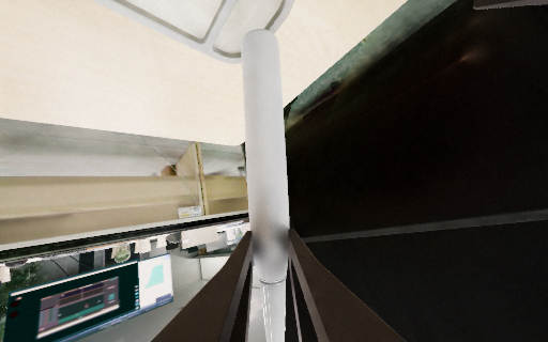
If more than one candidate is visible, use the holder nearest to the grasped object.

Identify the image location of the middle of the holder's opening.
[250, 22]
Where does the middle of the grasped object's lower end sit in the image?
[260, 43]
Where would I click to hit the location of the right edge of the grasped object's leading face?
[278, 40]
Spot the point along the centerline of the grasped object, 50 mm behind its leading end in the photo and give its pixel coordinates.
[263, 116]
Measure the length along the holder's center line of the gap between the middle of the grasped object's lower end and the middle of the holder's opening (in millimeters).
20.5 mm
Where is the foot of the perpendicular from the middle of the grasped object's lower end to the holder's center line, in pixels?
[256, 44]
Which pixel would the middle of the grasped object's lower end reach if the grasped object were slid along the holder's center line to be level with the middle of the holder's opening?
[253, 20]
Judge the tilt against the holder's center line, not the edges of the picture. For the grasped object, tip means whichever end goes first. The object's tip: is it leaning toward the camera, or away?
toward
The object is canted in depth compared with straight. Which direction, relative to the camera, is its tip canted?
Toward the camera
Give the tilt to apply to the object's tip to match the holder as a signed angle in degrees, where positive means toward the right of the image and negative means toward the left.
-11.1°
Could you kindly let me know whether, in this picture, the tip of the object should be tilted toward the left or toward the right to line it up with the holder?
The tip should be tilted toward the left.
